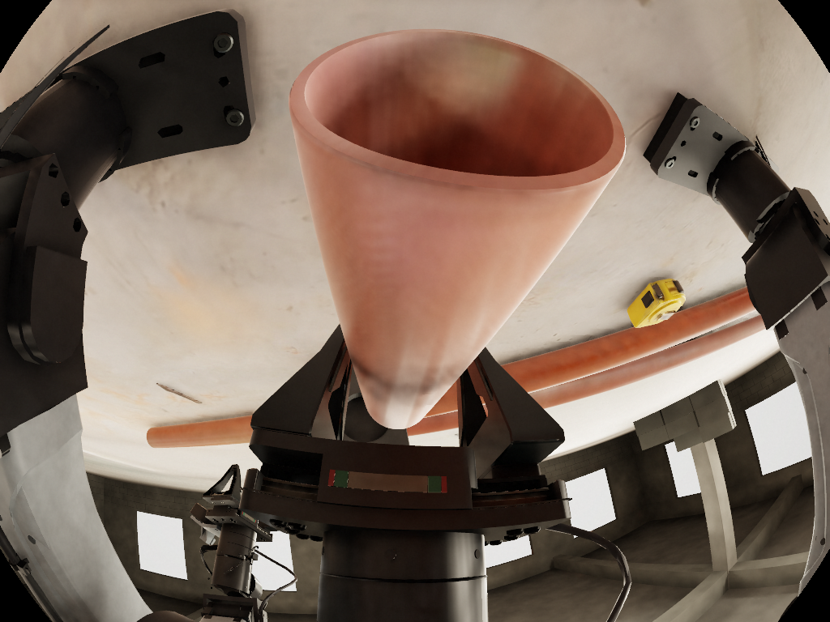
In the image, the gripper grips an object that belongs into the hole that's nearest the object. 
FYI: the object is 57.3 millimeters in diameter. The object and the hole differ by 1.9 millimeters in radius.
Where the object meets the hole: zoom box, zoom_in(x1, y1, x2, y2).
zoom_in(220, 250, 530, 560)
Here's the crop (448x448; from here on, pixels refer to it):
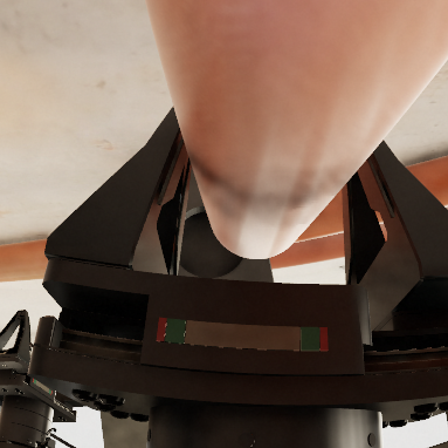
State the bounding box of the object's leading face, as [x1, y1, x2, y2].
[209, 166, 303, 259]
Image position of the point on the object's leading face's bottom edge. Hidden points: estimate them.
(255, 259)
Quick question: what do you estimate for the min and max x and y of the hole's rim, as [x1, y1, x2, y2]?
[171, 205, 246, 278]
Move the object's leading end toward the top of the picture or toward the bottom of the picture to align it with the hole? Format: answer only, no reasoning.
up
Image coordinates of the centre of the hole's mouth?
(209, 241)
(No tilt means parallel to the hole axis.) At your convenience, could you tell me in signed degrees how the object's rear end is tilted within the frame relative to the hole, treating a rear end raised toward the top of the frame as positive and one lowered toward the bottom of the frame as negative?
-7.0°
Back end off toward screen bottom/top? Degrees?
Toward screen bottom, 7.0°
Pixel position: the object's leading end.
(256, 212)
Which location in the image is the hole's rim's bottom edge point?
(207, 278)
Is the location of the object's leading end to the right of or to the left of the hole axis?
right
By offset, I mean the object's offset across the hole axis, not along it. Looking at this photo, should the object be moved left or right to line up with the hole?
It should be moved left.
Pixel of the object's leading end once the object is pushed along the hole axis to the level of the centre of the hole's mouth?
(248, 250)
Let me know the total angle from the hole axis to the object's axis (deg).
7.1 degrees
